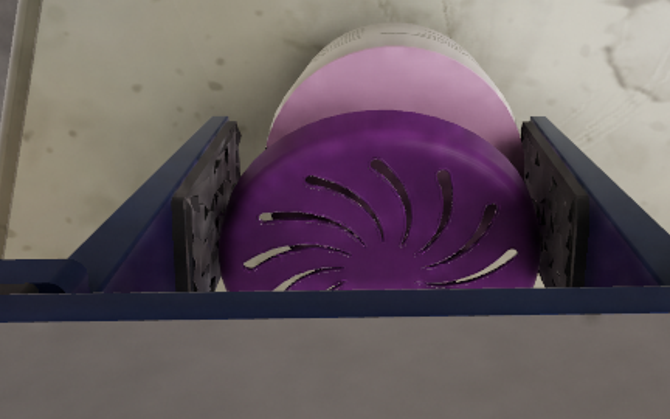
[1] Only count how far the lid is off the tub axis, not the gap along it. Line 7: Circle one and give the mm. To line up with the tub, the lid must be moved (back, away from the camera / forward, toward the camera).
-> Forward, toward the camera, 8.9 mm
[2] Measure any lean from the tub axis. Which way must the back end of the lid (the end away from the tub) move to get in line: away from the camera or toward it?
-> Toward it
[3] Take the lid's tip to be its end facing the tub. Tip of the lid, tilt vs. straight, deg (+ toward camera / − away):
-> 17°
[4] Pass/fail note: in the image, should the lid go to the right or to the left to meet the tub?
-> To the right
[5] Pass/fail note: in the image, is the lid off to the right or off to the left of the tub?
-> Off to the left
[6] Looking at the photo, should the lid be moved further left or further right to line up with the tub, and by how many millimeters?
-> Further right, 2.7 mm
